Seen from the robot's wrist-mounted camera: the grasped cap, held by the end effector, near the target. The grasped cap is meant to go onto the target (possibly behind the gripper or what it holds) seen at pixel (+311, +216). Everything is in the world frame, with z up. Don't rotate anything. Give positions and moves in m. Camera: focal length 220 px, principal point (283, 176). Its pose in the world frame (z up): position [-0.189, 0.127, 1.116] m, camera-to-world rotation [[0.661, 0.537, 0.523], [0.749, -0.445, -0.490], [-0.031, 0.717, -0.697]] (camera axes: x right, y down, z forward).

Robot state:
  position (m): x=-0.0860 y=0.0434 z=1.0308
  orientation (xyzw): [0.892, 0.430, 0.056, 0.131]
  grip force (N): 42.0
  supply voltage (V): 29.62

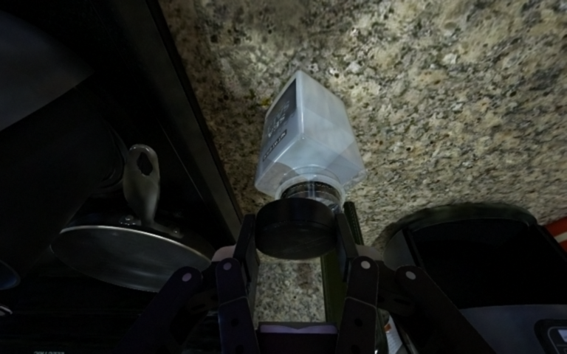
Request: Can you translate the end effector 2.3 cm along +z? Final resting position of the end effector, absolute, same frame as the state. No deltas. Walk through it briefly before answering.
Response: Now at x=-0.0860 y=0.0434 z=1.0308
Move by x=0.0000 y=0.0000 z=0.0230
x: -0.0860 + 0.0000 = -0.0860
y: 0.0434 + 0.0000 = 0.0434
z: 1.0308 + 0.0230 = 1.0538
Answer: x=-0.0860 y=0.0434 z=1.0538
